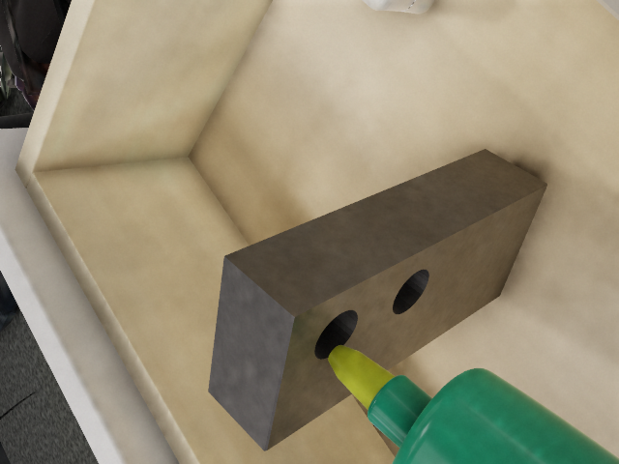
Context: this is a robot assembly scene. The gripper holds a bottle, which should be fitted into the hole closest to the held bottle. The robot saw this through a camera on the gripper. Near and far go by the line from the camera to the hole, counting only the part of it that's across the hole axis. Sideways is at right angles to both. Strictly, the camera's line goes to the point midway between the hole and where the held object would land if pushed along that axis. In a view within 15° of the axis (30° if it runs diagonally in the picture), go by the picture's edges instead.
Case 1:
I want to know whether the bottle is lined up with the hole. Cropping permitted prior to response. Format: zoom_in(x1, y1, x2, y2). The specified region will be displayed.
zoom_in(260, 204, 520, 464)
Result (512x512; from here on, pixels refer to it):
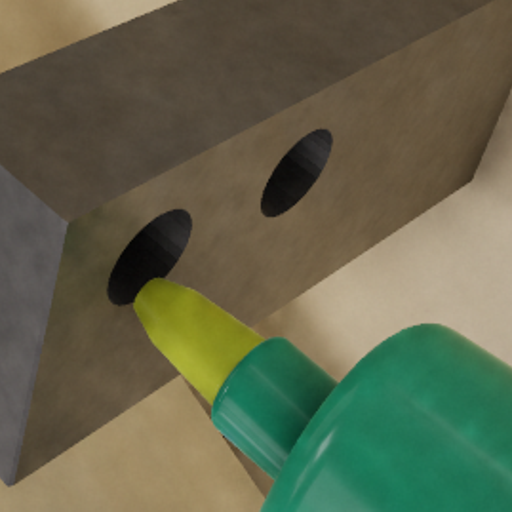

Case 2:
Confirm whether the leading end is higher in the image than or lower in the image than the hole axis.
Lower

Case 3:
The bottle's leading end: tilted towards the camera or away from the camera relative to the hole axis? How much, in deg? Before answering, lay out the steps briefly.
If it were straight, the bottle would be seen about 66° from end-on
It's seen about 69° from end-on
Its back end leans 69 - 66 = 3° away from the camera, so its leading end points towards the camera
=> 3 degrees towards

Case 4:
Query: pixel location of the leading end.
[146, 292]

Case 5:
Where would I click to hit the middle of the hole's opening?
[150, 257]

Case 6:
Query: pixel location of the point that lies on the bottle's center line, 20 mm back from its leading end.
[266, 395]

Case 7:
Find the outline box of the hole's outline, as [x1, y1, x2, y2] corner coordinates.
[107, 208, 191, 305]

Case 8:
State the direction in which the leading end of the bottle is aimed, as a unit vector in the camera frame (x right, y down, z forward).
[-0.69, -0.53, 0.49]

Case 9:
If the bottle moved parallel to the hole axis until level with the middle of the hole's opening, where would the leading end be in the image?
[132, 280]
